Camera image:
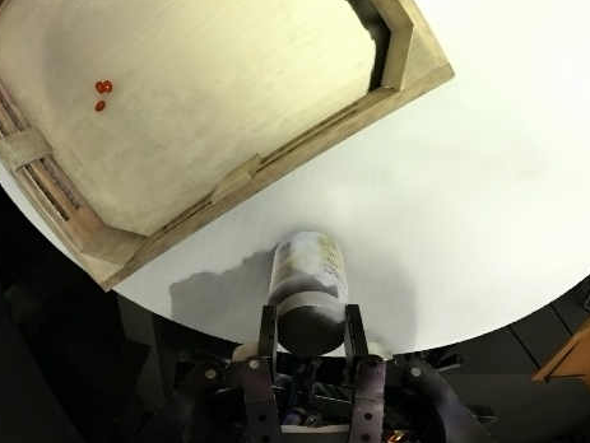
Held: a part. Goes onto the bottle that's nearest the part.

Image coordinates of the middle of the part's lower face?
[311, 318]

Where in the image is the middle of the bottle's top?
[308, 339]

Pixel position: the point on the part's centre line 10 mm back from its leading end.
[311, 331]

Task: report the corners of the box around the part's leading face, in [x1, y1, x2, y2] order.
[275, 290, 346, 342]

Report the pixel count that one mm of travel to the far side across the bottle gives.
1.1

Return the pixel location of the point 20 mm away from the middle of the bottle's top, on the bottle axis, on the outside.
[308, 364]

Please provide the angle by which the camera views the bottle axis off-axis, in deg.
46

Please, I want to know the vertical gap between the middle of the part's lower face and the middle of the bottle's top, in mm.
5.3

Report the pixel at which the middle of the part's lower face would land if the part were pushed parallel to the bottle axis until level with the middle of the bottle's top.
[311, 312]

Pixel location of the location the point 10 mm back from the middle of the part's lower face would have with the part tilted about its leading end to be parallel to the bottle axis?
[311, 331]

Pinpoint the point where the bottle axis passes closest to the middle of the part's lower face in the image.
[308, 345]

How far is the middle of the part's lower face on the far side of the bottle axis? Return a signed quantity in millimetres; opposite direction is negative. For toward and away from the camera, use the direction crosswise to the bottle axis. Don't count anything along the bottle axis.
-22.1

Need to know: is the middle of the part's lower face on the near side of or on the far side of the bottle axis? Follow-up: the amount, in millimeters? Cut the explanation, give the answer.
22.1 mm to the near side

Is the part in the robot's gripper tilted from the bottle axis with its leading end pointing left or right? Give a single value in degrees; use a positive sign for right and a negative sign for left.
-1
